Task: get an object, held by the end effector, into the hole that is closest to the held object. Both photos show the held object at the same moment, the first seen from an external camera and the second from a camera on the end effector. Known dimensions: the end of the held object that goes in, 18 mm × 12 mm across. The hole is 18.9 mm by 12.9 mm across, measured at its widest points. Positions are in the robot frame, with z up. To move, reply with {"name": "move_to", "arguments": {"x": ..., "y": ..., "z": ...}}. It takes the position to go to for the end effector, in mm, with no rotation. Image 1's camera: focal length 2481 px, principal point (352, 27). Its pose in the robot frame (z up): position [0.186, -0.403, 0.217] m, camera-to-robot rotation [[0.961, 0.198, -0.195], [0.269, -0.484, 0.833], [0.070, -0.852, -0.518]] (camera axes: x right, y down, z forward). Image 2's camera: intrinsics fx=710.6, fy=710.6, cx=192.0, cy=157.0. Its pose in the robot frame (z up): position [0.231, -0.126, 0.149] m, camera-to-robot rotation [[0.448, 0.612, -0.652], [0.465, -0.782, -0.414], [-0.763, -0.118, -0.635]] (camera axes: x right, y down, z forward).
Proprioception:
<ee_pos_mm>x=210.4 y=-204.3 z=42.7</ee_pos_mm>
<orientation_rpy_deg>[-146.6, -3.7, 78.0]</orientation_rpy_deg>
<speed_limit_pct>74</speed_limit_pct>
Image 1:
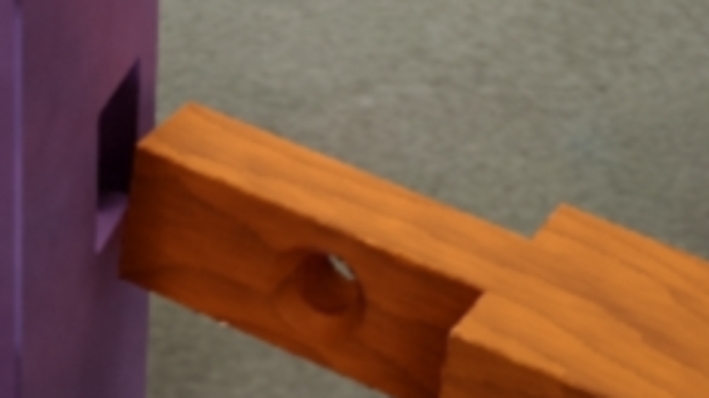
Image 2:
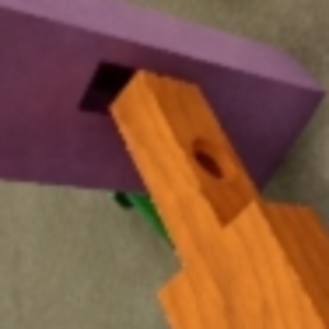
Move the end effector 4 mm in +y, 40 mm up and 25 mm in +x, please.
{"name": "move_to", "arguments": {"x": 235.4, "y": -200.3, "z": 82.7}}
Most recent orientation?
[-146.6, -3.7, 78.0]
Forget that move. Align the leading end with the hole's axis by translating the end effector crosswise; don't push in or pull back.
{"name": "move_to", "arguments": {"x": 210.4, "y": -206.9, "z": 48.0}}
